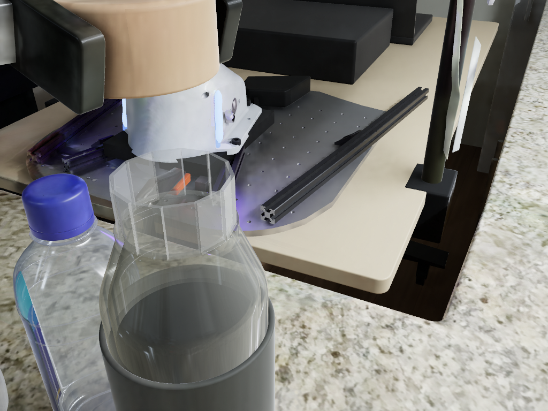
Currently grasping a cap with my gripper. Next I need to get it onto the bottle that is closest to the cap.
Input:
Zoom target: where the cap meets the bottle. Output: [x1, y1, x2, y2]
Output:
[30, 0, 360, 330]
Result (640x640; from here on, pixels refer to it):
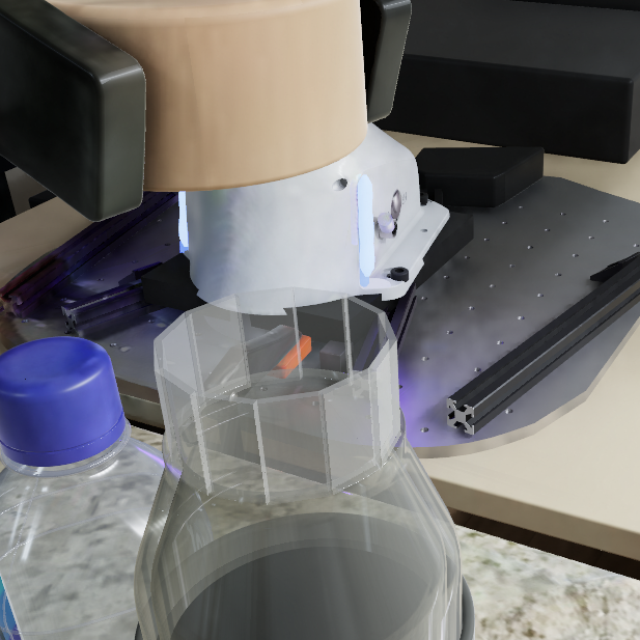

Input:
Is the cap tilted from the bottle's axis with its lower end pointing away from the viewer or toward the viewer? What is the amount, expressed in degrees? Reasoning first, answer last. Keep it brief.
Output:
If it were straight, the cap would be seen about 73° from end-on
It's seen about 73° from end-on
Its top leans 73 - 73 = 0°
=> 0°

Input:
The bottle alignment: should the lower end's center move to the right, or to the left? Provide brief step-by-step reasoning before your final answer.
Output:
Lower end at [213, 139], bottle at [275, 339]
Gap along the axis ≈ 33.9 mm
Pushed straight on, it lands at [241, 336]
Its miss has a component of 33.7 px to the left
Scale that way ≈ 6.04 px/mm
Offset = 33.7 / 6.04 = 5.6 mm
=> right

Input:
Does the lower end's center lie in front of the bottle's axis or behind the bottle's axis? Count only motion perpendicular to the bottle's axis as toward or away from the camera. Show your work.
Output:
Lower end at [213, 139], bottle at [275, 339]
Gap along the axis ≈ 33.9 mm
Pushed straight on, it lands at [241, 336]
Its miss has a component of 6.7 px away from the viewer
Scale that way ≈ 2.79 px/mm
Offset = 6.7 / 2.79 = 2.4 mm
=> behind

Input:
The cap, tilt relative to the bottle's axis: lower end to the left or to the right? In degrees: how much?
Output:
0°
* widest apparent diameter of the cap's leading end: 317 px
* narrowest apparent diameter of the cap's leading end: 93 px
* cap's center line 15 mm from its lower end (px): [199, 37]
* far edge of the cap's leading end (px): [210, 98]
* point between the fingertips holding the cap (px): [283, 110]
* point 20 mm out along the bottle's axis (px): [262, 227]
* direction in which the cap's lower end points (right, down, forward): [0.01, 0.85, 0.52]
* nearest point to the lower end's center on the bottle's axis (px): [252, 141]
